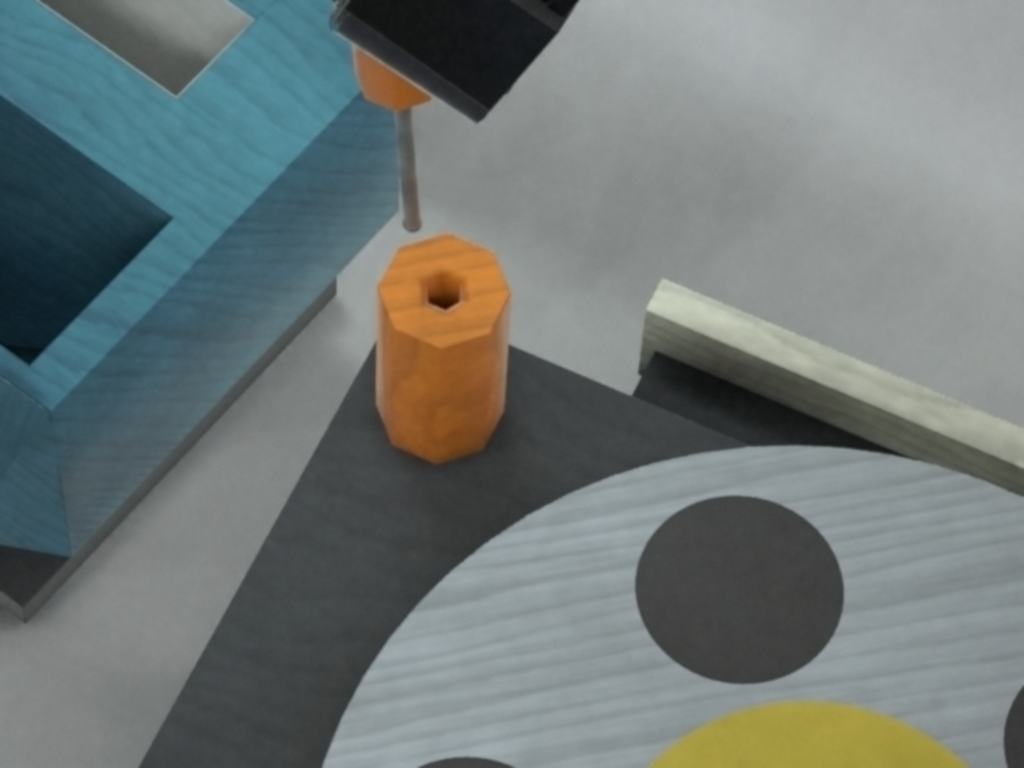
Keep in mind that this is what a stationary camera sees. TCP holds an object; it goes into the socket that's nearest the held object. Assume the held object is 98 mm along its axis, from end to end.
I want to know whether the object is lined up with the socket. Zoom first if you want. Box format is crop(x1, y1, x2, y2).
crop(260, 130, 490, 360)
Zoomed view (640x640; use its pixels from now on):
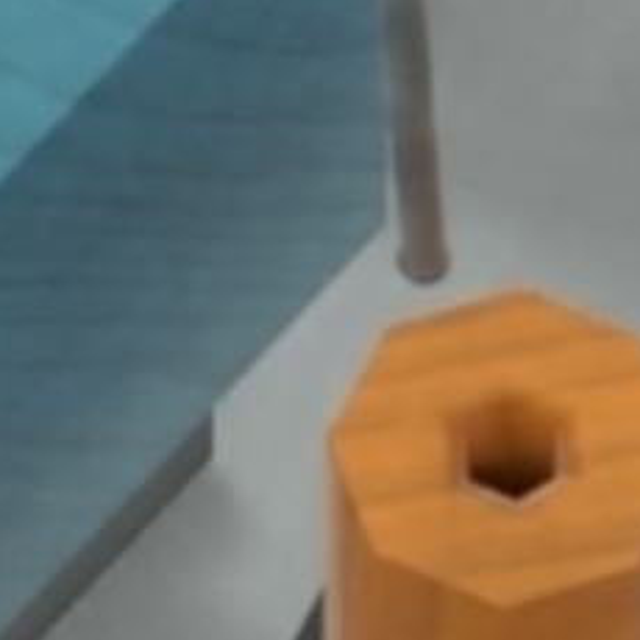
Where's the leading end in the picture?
[425, 273]
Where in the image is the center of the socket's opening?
[512, 444]
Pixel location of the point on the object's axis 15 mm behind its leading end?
[414, 146]
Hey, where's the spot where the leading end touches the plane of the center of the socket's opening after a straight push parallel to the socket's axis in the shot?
[423, 340]
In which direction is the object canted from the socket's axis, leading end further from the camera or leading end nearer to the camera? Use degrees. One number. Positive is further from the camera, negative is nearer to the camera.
-1
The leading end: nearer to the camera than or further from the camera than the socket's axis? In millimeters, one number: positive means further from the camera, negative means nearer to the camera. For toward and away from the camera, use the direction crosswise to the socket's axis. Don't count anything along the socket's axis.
+7.4
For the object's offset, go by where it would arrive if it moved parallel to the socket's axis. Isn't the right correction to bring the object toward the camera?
Yes
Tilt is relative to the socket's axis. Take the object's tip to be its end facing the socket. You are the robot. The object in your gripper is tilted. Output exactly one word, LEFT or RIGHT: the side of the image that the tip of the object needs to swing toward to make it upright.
LEFT
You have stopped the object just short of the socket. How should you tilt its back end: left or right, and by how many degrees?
Right, 3°
